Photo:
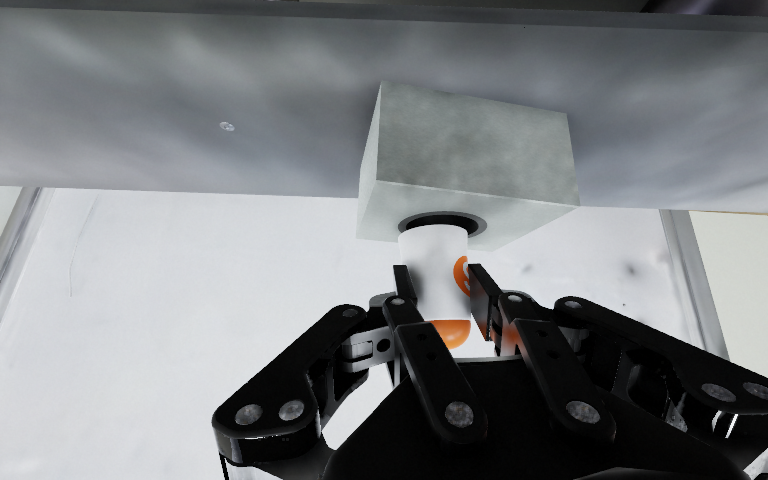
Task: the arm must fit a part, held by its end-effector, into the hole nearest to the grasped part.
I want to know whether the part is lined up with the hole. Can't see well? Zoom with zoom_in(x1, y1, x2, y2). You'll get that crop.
zoom_in(360, 190, 530, 360)
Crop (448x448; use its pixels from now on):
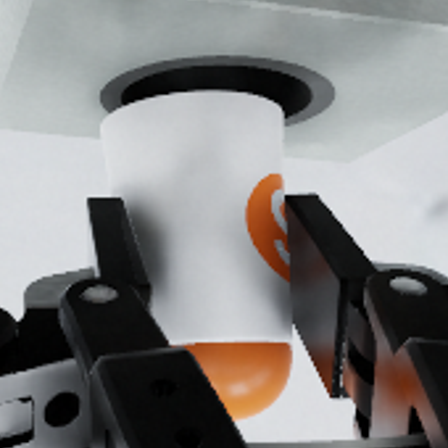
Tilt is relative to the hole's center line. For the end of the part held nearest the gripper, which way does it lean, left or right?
right
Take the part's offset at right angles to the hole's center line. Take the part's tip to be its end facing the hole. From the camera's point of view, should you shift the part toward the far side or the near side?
The near side
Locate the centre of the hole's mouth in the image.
(214, 100)
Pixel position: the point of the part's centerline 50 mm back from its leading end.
(212, 380)
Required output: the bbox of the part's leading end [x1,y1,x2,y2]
[100, 90, 282, 151]
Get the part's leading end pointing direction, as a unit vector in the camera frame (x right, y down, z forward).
[-0.03, -0.95, 0.32]
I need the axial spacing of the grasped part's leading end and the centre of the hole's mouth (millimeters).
3.8 mm
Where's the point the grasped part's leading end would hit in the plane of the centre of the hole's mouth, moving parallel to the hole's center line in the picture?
(190, 106)
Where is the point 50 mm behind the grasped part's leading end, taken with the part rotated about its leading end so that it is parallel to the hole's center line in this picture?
(191, 380)
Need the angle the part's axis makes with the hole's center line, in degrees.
4°
